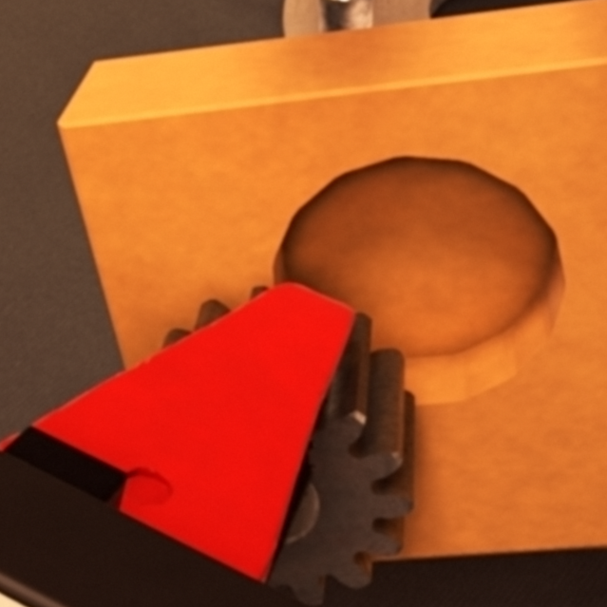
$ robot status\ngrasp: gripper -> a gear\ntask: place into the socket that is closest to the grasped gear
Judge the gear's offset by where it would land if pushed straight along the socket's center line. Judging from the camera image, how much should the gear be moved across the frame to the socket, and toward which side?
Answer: 19.5 mm toward the right

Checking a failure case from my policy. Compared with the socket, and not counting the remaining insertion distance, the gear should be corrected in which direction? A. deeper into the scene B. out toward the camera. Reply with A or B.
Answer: B

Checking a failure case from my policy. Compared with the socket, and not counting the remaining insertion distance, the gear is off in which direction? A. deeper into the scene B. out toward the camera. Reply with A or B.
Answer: A

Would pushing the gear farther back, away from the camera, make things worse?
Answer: Yes
